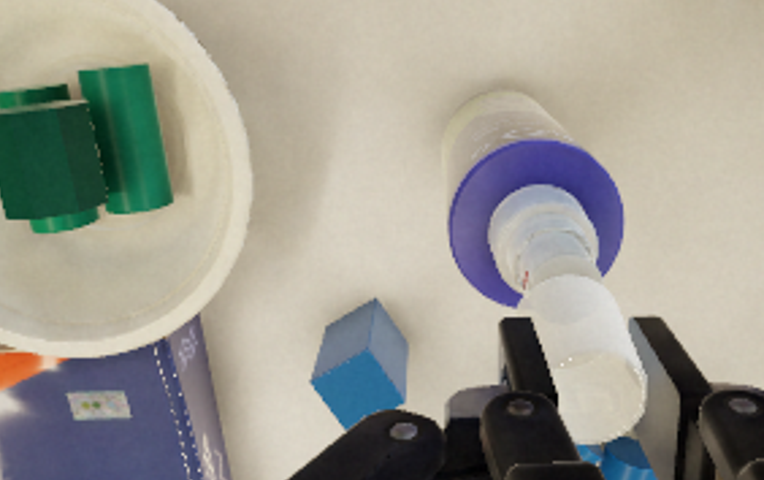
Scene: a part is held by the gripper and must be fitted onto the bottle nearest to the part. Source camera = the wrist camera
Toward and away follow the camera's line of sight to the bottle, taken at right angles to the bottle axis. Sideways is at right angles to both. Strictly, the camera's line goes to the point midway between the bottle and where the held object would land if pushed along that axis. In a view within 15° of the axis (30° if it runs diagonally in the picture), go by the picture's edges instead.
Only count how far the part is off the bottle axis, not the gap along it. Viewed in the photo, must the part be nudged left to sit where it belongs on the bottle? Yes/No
No
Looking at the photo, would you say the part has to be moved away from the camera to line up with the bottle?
No
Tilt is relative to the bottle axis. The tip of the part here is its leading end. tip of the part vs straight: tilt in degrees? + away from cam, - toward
-4.4°
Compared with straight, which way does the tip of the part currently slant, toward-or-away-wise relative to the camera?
Toward the camera
